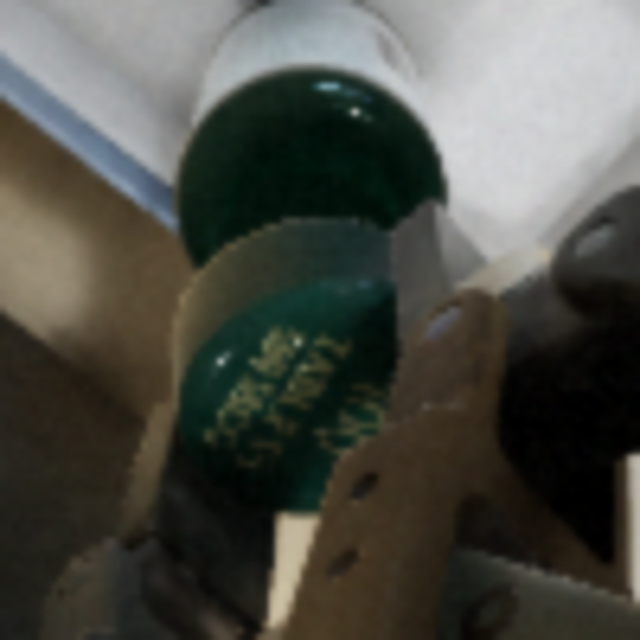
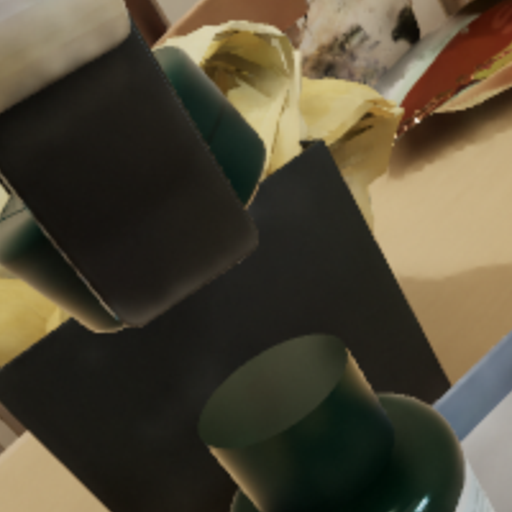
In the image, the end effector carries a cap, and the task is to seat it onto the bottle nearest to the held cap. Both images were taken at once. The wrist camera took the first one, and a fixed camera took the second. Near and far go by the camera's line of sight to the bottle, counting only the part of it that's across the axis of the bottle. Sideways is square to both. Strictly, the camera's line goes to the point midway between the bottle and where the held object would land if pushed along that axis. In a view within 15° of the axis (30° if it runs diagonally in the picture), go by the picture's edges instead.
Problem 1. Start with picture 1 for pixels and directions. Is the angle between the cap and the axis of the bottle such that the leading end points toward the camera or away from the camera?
toward

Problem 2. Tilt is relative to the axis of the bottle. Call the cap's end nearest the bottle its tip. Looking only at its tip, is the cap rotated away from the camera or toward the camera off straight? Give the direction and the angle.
Toward the camera, 10.8°

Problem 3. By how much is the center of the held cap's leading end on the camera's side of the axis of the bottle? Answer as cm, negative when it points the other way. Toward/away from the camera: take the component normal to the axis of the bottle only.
0.19

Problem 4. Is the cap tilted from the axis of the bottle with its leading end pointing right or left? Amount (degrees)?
left, 9.0°

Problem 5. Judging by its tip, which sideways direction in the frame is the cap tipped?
Left

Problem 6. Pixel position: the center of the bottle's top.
(311, 260)

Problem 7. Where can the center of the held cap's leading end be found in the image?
(310, 333)

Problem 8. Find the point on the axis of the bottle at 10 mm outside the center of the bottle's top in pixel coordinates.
(310, 285)

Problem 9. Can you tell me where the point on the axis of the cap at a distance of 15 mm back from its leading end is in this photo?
(328, 400)

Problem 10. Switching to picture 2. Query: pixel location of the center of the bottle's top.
(271, 388)

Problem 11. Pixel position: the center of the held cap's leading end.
(175, 233)

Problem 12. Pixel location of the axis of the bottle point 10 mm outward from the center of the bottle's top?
(241, 345)

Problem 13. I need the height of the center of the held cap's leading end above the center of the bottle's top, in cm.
3.13 cm

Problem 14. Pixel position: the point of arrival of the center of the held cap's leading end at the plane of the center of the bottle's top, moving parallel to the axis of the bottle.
(280, 385)

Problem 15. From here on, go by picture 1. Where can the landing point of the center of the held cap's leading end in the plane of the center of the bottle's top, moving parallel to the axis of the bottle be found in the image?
(311, 250)
